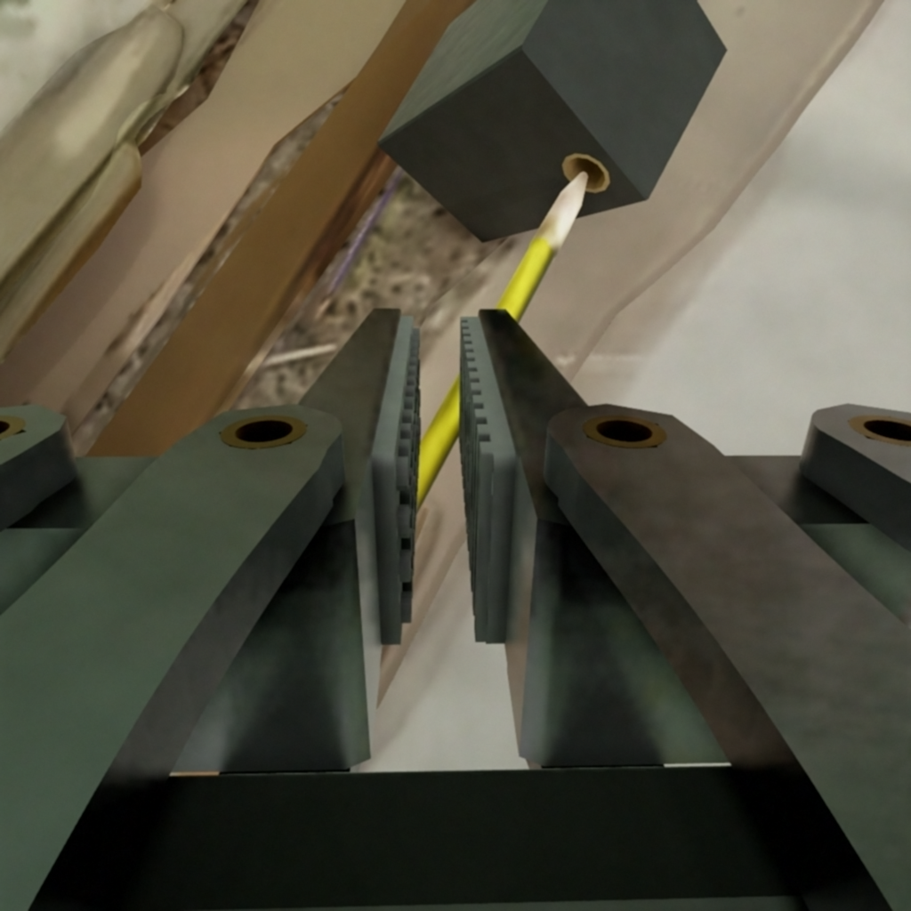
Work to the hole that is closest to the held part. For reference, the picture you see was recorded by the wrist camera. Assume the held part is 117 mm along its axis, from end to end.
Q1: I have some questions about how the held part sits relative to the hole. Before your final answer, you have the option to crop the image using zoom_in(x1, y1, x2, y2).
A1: zoom_in(470, 90, 680, 300)
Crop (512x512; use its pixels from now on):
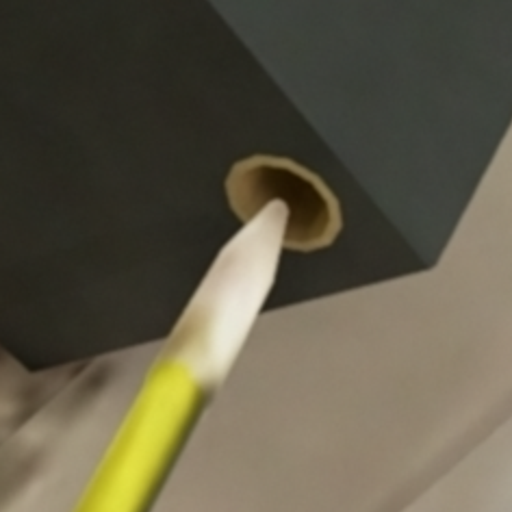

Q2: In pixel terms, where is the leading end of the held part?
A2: [278, 209]

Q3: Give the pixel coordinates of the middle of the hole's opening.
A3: [282, 204]

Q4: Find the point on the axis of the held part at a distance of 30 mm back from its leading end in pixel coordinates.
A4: [149, 444]

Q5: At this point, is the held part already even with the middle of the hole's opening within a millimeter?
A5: Yes

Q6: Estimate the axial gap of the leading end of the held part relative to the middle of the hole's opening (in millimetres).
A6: 0.8 mm

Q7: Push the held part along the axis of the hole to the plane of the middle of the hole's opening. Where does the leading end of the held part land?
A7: [281, 202]

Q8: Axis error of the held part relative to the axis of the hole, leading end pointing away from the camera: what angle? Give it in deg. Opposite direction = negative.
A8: +14

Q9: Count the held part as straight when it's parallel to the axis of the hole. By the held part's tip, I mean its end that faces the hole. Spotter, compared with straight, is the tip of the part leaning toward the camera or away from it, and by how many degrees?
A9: Away from the camera, 14°

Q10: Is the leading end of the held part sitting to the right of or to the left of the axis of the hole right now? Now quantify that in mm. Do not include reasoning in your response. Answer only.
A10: Left, 0.2 mm

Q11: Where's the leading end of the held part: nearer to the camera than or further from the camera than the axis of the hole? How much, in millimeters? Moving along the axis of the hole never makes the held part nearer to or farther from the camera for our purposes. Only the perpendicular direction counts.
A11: Nearer, 0.2 mm

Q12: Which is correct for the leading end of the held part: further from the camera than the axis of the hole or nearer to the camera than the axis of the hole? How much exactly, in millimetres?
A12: Nearer, 0.2 mm

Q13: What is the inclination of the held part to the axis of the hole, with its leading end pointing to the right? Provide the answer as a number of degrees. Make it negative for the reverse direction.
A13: 0
